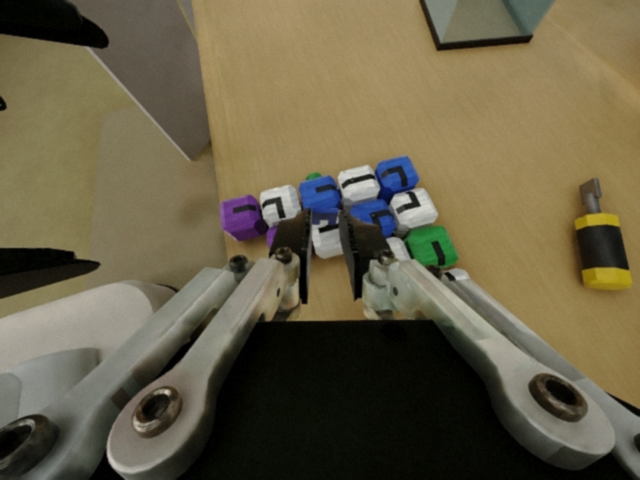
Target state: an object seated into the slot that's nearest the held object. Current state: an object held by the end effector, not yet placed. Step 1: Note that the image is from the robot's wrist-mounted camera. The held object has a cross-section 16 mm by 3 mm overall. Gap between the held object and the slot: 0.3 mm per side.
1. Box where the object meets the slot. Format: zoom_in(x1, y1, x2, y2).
zoom_in(270, 180, 370, 280)
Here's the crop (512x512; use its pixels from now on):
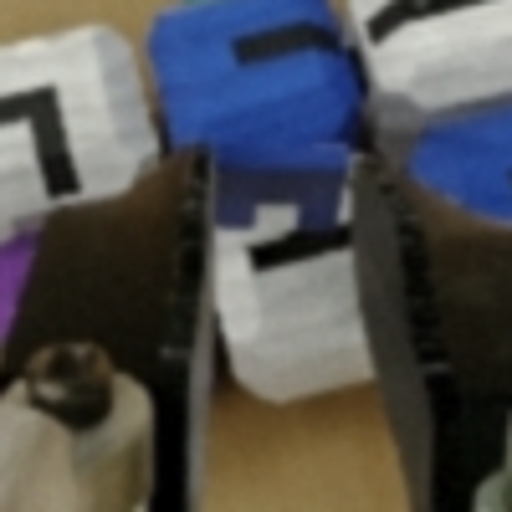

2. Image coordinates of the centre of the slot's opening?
[310, 242]

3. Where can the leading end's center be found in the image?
[275, 226]

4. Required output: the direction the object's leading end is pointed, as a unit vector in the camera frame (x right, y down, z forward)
[-0.01, 0.30, 0.95]

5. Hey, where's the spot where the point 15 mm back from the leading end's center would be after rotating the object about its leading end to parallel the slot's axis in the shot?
[271, 176]

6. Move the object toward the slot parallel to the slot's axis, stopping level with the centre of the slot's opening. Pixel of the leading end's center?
[276, 241]

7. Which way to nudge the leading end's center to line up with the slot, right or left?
right

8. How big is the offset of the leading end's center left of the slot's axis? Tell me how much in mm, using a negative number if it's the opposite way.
4.6

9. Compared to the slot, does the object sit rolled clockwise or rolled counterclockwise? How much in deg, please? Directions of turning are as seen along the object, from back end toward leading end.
clockwise, 14°

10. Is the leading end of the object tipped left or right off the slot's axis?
left

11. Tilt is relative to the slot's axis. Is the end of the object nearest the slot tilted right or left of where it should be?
left
